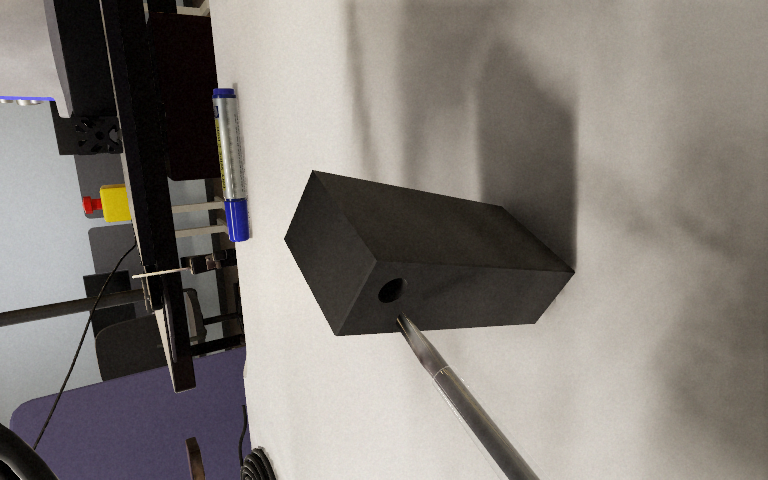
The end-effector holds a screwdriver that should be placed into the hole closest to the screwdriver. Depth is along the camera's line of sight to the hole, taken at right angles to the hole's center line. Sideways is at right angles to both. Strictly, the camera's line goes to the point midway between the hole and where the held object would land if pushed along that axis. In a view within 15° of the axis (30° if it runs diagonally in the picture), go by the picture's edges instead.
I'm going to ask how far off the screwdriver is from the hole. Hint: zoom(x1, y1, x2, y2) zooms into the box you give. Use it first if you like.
zoom(310, 240, 540, 470)
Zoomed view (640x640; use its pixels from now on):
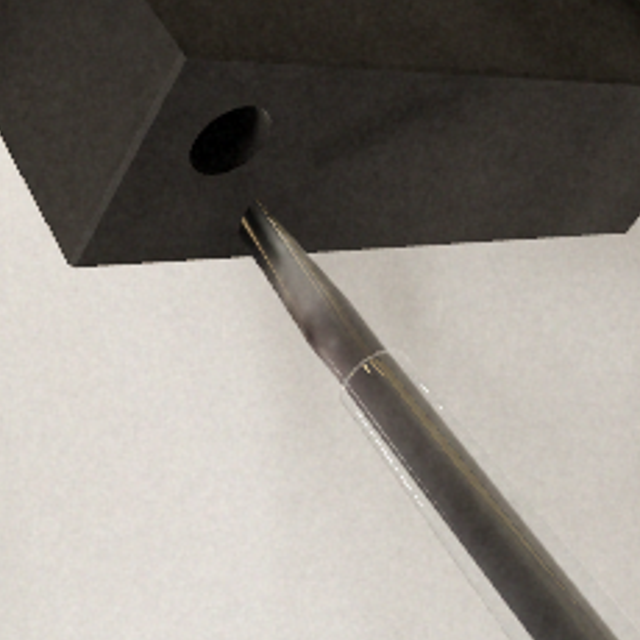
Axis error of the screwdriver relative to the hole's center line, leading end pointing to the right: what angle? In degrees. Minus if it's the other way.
-3
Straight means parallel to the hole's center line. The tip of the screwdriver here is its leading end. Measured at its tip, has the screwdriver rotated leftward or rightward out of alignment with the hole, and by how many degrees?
Leftward, 3°
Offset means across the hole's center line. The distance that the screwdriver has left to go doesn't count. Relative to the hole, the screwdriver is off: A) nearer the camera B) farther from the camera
B
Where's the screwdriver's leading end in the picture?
(247, 216)
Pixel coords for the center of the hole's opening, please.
(230, 141)
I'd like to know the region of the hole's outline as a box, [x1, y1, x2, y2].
[189, 106, 271, 175]
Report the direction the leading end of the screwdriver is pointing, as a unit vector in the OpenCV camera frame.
[-0.50, -0.57, 0.65]
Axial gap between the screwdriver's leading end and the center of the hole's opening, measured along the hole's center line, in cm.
0.23 cm
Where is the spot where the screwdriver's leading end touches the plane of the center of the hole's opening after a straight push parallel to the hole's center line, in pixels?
(231, 192)
